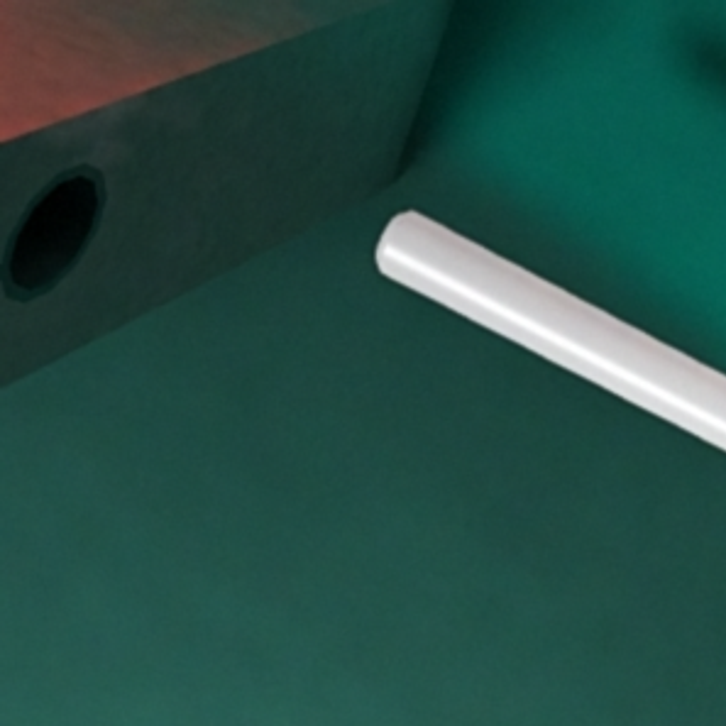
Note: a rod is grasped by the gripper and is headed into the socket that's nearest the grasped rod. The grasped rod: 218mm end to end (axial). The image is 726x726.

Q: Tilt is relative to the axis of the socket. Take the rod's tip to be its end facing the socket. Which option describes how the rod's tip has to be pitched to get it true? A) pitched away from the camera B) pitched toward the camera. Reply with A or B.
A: A

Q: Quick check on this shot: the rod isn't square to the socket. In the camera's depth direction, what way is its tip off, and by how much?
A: Toward the camera, 3°

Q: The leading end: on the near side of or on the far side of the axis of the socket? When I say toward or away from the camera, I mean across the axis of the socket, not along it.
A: Far side

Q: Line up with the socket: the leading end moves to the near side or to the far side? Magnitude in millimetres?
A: 13.7 mm to the near side

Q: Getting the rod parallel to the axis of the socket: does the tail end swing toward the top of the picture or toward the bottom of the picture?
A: Down

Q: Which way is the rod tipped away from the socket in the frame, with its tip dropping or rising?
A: dropping
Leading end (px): [388, 237]
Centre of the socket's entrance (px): [54, 233]
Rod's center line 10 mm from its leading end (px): [543, 317]
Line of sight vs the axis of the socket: 69 degrees
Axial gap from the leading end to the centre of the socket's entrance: 10.3 mm
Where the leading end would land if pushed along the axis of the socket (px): [226, 144]
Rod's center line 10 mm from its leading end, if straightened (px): [538, 322]
